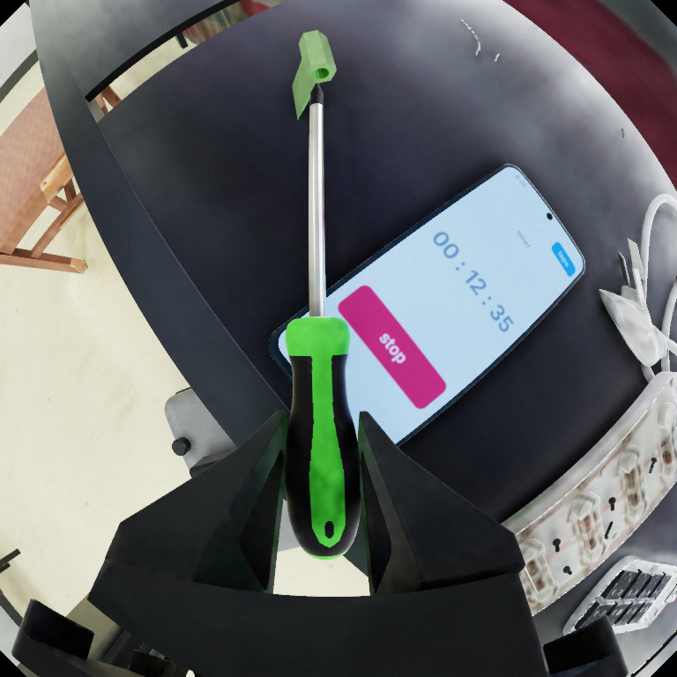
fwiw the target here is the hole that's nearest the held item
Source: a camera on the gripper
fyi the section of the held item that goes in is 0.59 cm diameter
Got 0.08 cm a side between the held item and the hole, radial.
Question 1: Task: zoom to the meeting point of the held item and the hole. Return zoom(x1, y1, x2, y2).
zoom(250, 30, 350, 130)
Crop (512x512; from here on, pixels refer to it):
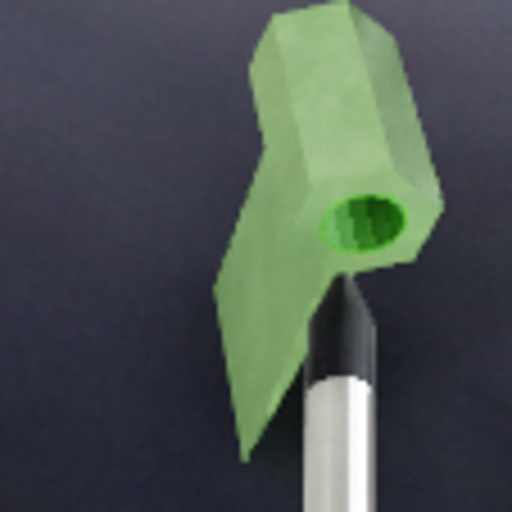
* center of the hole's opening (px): (364, 224)
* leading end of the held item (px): (342, 277)
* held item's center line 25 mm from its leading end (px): (339, 475)
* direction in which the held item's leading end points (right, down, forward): [-0.02, -1.00, 0.01]
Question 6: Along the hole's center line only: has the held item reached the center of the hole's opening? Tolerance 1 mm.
no
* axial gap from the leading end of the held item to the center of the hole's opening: 7.5 mm
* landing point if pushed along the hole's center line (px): (330, 226)
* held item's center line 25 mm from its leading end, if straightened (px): (385, 472)
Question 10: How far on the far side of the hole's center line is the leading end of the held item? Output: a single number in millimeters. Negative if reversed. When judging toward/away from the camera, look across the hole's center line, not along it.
-0.6
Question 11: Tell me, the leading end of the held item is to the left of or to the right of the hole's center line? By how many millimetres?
left, 3.0 mm
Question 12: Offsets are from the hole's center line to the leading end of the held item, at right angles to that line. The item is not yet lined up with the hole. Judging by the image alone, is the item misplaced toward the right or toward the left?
Toward the left
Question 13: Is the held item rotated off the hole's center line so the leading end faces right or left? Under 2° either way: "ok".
right
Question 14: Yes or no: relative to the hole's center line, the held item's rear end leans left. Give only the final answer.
yes
